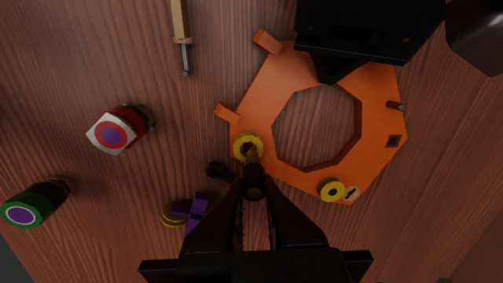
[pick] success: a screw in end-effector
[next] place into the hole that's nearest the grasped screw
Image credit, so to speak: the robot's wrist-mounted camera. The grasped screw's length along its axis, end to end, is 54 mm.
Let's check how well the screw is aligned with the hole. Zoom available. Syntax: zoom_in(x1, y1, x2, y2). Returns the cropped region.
zoom_in(210, 110, 310, 210)
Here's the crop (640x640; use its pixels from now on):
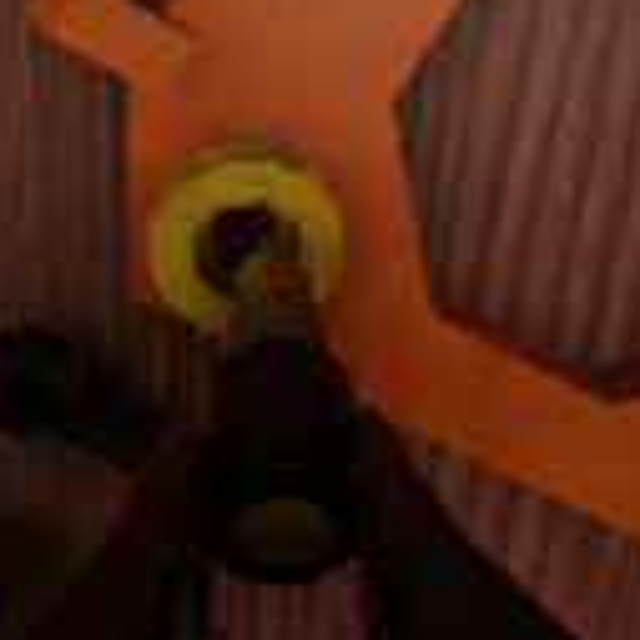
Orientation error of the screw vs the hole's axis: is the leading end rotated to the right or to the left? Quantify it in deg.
right, 7°
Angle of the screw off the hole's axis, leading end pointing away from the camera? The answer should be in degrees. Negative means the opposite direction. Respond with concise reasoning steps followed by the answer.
If it were straight, the screw would be seen about 28° from end-on
It's seen about 39° from end-on
Its back end leans 39 - 28 = 11° further from the camera, so its leading end points nearer to the camera
So: -11
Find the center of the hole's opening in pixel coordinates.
(247, 252)
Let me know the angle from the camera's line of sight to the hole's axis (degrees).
27°
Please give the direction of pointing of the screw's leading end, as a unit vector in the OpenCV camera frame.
[-0.02, -0.58, 0.82]
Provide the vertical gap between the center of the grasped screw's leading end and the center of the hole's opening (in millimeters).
12.7 mm
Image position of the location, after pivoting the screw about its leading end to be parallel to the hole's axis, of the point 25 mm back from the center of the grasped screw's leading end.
(292, 350)
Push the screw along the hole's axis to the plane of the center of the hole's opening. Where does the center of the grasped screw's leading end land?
(265, 237)
